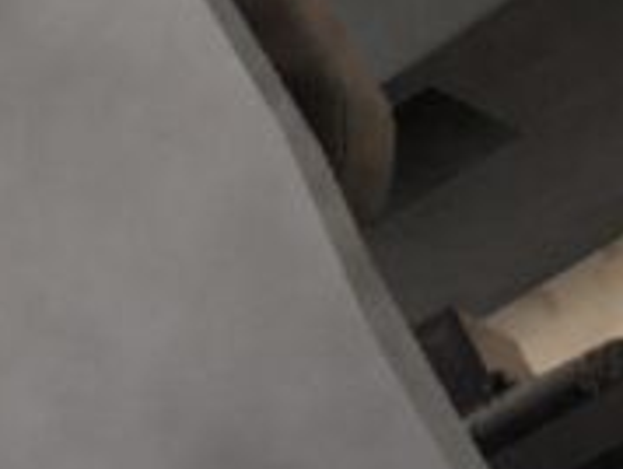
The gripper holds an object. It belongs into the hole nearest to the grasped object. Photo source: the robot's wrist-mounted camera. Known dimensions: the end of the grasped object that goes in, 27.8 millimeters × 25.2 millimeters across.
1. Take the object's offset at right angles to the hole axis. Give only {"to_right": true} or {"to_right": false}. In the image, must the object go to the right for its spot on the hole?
{"to_right": true}

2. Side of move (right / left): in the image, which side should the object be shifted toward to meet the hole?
Right

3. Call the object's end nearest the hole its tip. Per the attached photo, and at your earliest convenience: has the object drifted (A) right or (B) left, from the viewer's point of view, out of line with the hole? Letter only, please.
B

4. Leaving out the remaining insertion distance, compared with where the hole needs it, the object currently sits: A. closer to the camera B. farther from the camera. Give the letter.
B

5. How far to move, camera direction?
3 mm toward the camera.

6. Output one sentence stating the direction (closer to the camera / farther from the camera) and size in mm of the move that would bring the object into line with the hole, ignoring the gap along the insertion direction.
Move it 3 mm closer to the camera.
